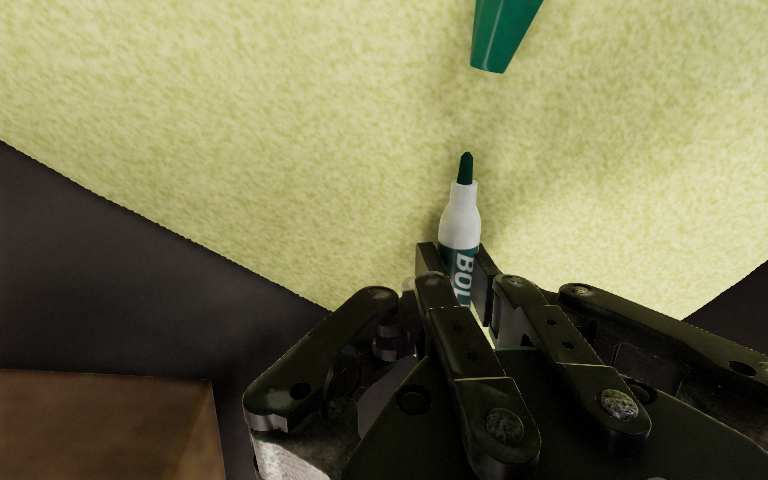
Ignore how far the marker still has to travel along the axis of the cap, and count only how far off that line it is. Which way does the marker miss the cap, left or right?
right

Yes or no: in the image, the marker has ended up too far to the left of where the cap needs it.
No

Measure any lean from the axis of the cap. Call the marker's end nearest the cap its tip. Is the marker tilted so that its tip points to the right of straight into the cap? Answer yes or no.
no

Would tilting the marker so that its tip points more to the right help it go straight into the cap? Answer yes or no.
yes

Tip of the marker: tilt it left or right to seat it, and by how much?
Right by 11°
